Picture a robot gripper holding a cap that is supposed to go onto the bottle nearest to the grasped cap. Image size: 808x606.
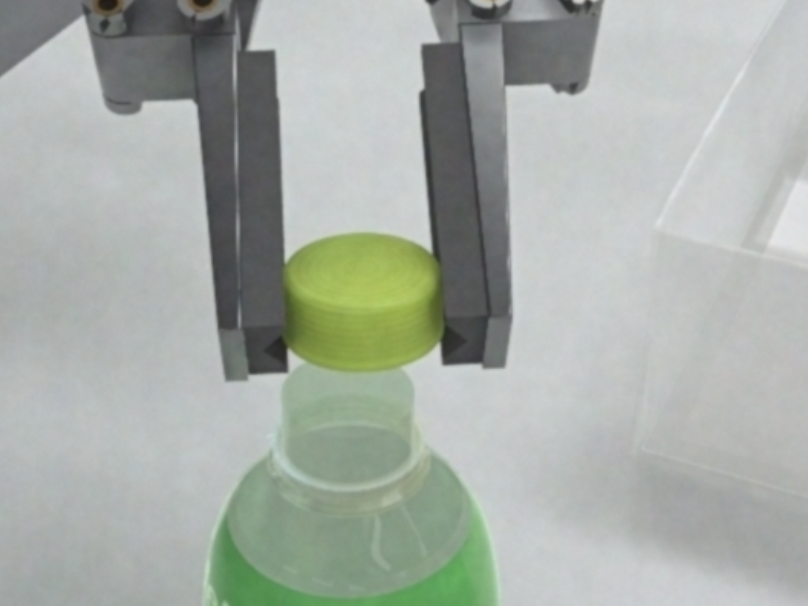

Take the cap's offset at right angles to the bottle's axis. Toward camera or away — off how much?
2 mm away from the camera.
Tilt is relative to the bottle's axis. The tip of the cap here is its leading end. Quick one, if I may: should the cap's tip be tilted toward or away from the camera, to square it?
Away
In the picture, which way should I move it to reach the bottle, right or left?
left
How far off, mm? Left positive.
-3 mm
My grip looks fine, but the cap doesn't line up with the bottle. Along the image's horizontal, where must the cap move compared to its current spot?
To the left of it.
